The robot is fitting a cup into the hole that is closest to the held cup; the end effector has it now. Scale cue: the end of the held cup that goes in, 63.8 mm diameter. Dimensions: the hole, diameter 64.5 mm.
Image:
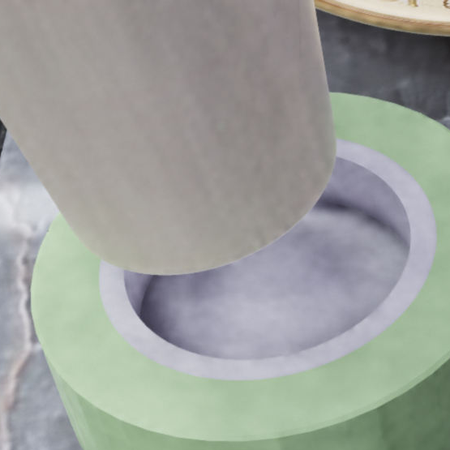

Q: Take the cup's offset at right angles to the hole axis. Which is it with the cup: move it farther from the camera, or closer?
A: Move it closer to the camera, 8 mm.
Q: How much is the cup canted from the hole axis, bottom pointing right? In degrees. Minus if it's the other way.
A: 5
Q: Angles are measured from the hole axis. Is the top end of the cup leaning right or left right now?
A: Left
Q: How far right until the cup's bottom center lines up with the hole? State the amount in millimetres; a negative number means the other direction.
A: 9
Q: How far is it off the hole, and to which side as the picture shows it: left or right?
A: 9 mm to the left
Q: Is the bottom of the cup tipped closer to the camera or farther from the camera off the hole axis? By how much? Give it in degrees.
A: Closer, 2 degrees
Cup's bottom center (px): (203,180)
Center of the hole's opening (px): (265,250)
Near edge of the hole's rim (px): (294,353)
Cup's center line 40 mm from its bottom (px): (149,38)
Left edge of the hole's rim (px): (125,287)
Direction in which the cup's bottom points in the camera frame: [0.26, 0.67, 0.69]
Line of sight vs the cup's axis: 50 degrees
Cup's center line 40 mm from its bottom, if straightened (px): (164,37)
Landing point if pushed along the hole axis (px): (219,238)
